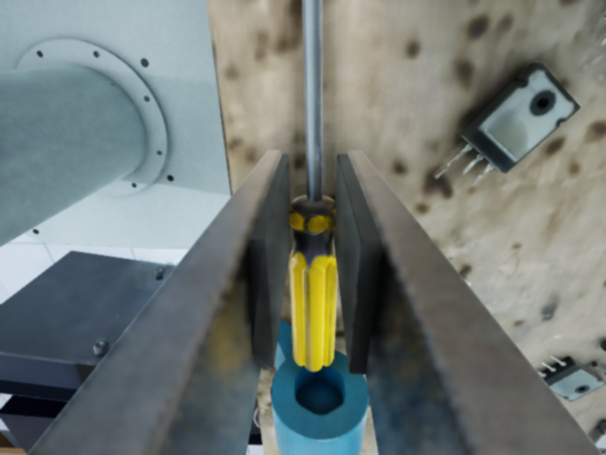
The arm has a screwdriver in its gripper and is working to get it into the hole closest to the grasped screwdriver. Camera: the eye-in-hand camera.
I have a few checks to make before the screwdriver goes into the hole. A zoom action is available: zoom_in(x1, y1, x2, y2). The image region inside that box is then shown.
zoom_in(190, 180, 430, 420)
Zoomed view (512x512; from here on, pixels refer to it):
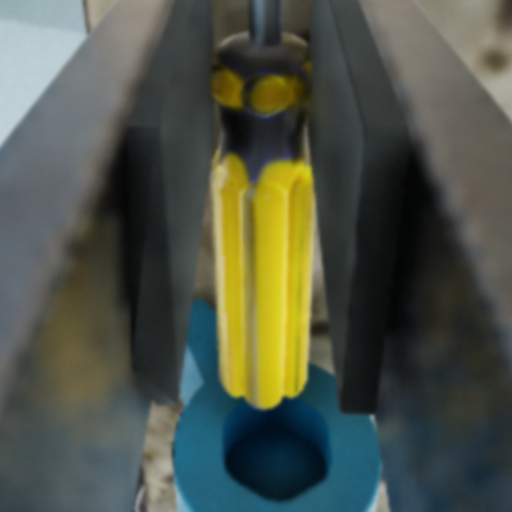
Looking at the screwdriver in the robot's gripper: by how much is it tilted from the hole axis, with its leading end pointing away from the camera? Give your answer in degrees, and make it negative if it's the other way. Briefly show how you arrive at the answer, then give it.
Leading end at (263, 376)
50 mm back along its center line: (262, 151)
If it were straight, that would be at (263, 160)
The difference has a component of 8.8 px away from the camera
At about 3.72 px/mm, that's 8.8 / 3.72 = 2.4 mm
Its rear end leans asin(2.4 / 50) = 3° that way, so its leading end points toward the camera
Answer: -3
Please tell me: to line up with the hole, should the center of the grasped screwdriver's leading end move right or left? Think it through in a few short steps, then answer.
Leading end at (263, 376), hole at (276, 442)
Gap along the axis ≈ 3.6 mm
Pushed straight in, it lands at (263, 388)
Its miss has a component of 13.6 px left
Scale that way ≈ 5.39 px/mm
Offset = 13.6 / 5.39 = 2.5 mm
Answer: right
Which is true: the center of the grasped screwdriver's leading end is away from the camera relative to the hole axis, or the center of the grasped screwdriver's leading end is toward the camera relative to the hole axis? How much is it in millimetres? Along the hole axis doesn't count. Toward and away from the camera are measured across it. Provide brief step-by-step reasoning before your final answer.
Leading end at (263, 376), hole at (276, 442)
Gap along the axis ≈ 3.6 mm
Pushed straight in, it lands at (263, 388)
Its miss has a component of 53.5 px away from the camera
Scale that way ≈ 4.91 px/mm
Offset = 53.5 / 4.91 = 10.9 mm
Answer: 10.9 mm away
